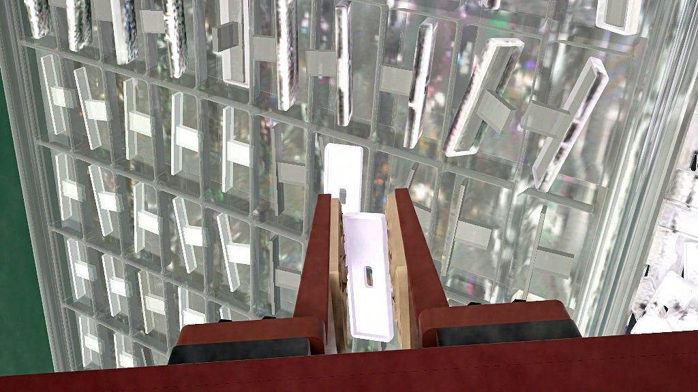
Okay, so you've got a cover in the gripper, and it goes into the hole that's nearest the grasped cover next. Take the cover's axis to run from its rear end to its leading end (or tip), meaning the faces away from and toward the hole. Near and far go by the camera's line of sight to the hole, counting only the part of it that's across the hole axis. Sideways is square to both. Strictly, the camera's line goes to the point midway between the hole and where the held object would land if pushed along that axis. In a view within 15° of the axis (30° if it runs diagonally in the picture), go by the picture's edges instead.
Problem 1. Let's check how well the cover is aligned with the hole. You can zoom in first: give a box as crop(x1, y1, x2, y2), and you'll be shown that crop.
crop(290, 132, 550, 392)
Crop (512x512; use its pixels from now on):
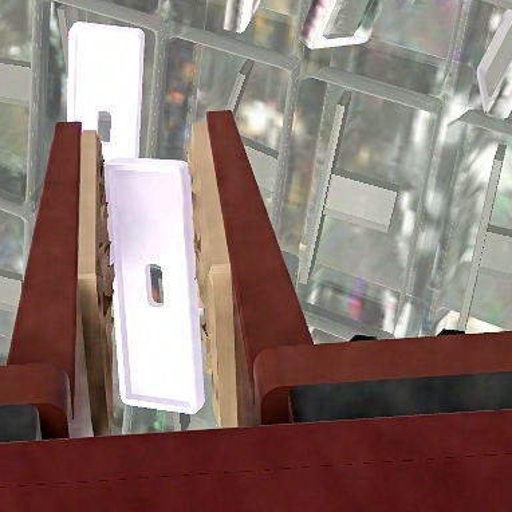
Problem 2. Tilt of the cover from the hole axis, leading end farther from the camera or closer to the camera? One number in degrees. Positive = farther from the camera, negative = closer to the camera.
10
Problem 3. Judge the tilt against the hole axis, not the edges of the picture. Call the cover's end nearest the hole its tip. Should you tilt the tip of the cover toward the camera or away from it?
toward
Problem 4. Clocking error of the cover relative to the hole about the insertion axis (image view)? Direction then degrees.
CCW 14 deg
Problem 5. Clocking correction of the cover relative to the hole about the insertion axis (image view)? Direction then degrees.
CW 14 deg
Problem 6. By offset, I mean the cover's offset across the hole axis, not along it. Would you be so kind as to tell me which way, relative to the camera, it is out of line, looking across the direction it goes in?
Toward the camera
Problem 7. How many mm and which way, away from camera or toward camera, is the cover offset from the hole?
4.1 mm toward the camera.
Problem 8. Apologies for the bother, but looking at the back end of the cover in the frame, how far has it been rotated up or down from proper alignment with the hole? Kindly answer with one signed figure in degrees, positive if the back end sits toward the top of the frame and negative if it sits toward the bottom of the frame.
+3°
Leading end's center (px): (159, 281)
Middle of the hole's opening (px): (213, 168)
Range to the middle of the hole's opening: 22.5 cm
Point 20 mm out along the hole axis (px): (153, 223)
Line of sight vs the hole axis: 37°
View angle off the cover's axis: 32°
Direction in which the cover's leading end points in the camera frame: [0.44, -0.24, 0.86]
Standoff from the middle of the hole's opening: 32.5 mm
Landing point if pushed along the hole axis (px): (256, 184)
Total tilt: 10°
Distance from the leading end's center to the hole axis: 7.7 mm
